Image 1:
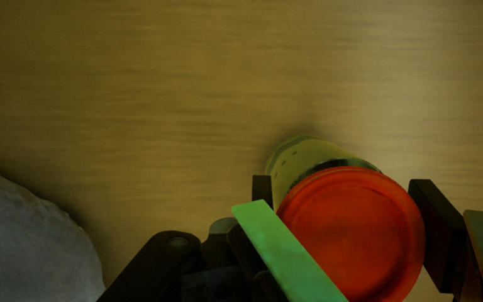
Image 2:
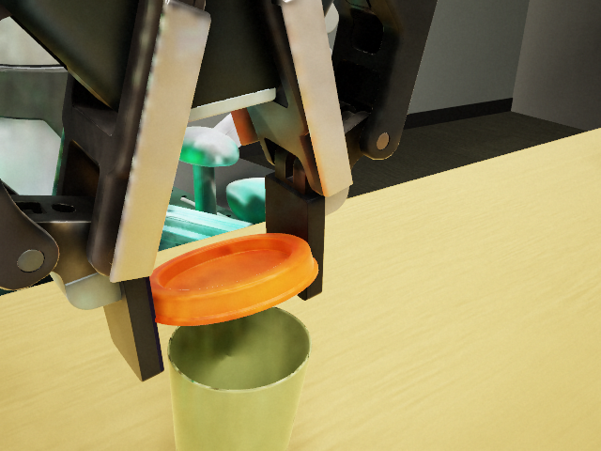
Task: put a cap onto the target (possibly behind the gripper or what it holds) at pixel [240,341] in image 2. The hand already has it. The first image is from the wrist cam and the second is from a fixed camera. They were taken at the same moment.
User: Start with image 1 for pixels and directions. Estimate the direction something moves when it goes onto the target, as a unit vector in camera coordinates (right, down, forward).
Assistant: [-0.07, -0.26, 0.96]
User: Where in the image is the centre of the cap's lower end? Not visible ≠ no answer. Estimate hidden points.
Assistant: (345, 243)
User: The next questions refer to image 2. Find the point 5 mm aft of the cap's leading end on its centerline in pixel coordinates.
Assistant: (228, 269)
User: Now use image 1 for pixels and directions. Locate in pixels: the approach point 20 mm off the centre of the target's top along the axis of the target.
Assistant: (353, 237)
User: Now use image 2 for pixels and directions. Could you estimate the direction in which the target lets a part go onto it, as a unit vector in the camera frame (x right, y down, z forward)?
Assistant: [-0.02, 0.91, 0.41]
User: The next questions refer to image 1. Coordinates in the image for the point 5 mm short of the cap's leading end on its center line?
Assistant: (349, 246)
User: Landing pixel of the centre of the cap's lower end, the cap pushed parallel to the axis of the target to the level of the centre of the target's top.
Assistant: (329, 217)
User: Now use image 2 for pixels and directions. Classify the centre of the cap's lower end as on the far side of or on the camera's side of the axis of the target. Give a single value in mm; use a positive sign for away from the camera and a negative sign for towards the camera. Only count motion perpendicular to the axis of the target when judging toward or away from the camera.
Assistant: -2.7
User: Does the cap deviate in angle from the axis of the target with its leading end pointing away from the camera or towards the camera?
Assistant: Towards
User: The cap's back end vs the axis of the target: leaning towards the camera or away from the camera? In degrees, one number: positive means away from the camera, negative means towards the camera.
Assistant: 11.4
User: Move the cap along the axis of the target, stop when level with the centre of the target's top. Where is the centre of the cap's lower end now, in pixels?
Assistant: (234, 346)
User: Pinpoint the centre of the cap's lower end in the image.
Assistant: (232, 285)
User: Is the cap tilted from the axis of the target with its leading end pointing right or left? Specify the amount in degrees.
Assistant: Right, 11.7 deg
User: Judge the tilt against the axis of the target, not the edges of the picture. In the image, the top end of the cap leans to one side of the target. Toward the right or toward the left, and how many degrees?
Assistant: Toward the left, 11.7°
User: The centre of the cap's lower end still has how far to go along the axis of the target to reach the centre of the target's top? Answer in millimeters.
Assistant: 21.5 mm
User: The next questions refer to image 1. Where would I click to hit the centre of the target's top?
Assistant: (337, 214)
